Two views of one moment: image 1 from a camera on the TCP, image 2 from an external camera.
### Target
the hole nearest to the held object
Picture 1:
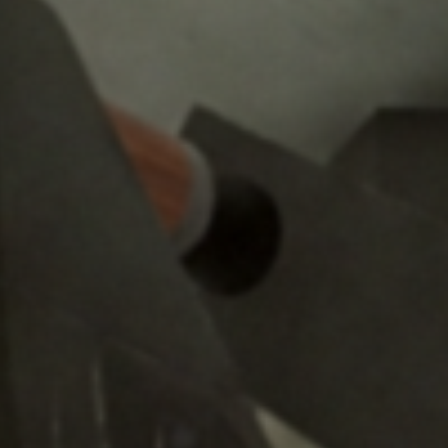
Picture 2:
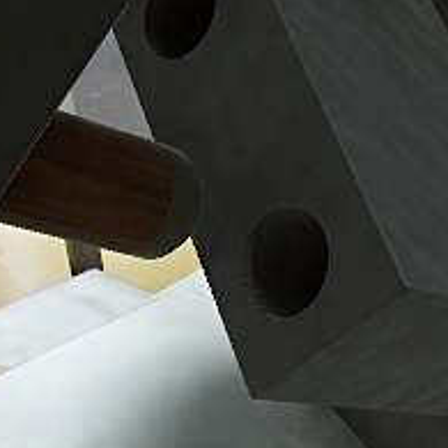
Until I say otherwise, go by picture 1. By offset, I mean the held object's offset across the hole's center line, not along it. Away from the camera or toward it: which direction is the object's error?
Toward the camera.

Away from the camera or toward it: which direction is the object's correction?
Away from the camera.
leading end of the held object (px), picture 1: (170, 204)
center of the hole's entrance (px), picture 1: (226, 235)
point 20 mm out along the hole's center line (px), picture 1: (122, 173)
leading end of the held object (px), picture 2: (169, 206)
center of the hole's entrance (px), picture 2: (283, 262)
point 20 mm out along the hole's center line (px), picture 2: (158, 236)
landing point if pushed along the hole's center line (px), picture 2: (272, 230)
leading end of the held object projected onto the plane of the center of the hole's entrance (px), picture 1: (256, 255)

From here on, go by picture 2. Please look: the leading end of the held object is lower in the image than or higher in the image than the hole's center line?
higher

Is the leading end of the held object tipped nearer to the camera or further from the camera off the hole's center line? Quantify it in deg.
further, 2 degrees
